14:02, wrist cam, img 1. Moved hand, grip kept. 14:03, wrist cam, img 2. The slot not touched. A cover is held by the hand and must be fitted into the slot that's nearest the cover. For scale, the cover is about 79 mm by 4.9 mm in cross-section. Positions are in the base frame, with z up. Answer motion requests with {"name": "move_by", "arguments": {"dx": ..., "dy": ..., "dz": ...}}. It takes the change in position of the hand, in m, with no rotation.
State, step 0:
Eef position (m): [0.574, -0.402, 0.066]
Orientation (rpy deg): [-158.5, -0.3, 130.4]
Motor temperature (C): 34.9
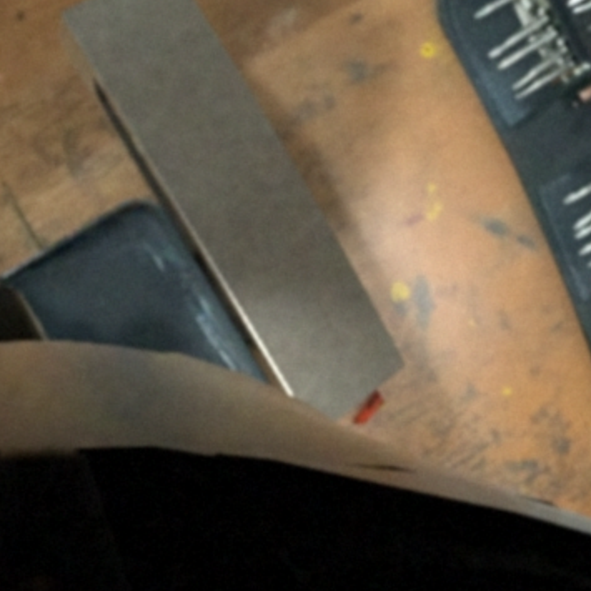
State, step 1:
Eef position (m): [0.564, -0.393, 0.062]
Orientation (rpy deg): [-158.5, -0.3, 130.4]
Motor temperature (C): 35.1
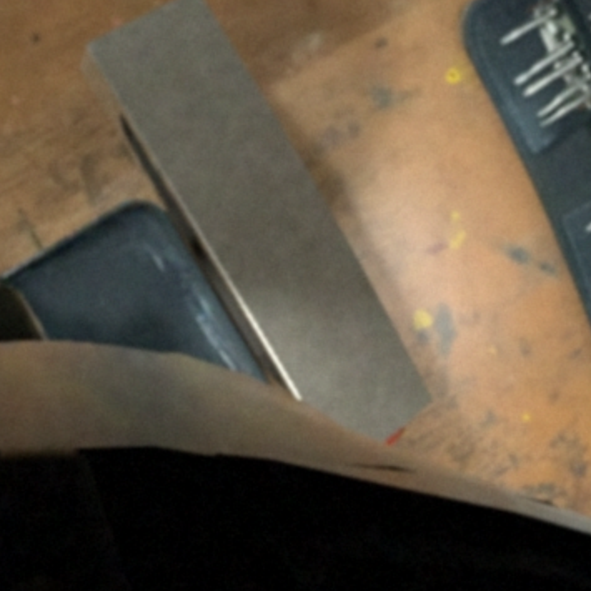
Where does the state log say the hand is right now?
[0.564, -0.393, 0.062]

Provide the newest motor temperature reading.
35.1 C

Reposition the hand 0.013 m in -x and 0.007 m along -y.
{"name": "move_by", "arguments": {"dx": -0.013, "dy": -0.007, "dz": 0.000}}
